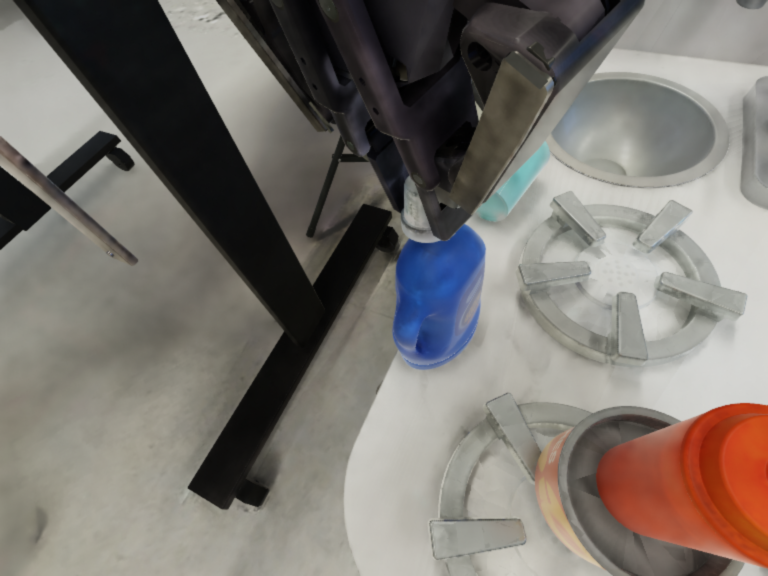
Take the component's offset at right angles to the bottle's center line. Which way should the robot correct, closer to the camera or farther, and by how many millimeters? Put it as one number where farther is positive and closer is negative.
-4 mm

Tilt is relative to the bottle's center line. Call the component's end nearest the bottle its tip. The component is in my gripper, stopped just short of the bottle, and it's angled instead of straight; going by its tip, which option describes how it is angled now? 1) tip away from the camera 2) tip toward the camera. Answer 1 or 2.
2

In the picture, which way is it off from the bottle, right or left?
left
